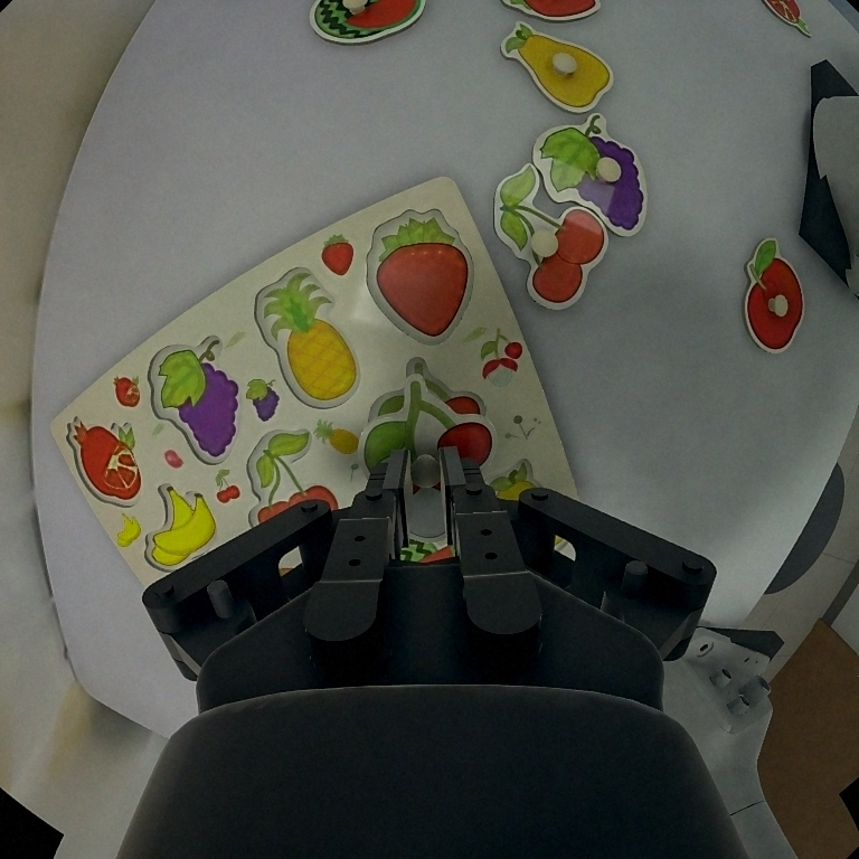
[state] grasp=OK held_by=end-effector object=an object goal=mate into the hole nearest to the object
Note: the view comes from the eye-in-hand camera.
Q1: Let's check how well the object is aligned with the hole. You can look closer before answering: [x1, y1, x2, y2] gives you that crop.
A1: [240, 320, 570, 650]
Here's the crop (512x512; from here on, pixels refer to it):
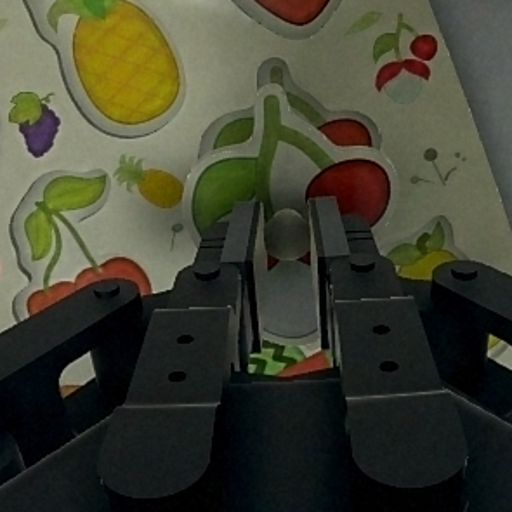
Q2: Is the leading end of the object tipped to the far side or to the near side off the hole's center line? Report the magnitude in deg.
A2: near side, 6.6°
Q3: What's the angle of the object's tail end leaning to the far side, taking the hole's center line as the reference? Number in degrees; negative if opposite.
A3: 6.6
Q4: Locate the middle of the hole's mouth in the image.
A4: [283, 184]
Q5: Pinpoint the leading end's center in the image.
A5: [281, 226]
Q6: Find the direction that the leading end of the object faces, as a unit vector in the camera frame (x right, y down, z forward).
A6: [-0.02, -0.40, 0.92]
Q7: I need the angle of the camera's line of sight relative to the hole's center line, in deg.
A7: 18.2°
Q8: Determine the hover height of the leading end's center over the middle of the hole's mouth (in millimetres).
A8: 33.3 mm
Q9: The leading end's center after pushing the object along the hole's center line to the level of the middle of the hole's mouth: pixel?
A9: [282, 187]
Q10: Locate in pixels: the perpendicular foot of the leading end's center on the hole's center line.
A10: [282, 223]
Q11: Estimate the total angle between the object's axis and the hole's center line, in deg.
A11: 6.6°
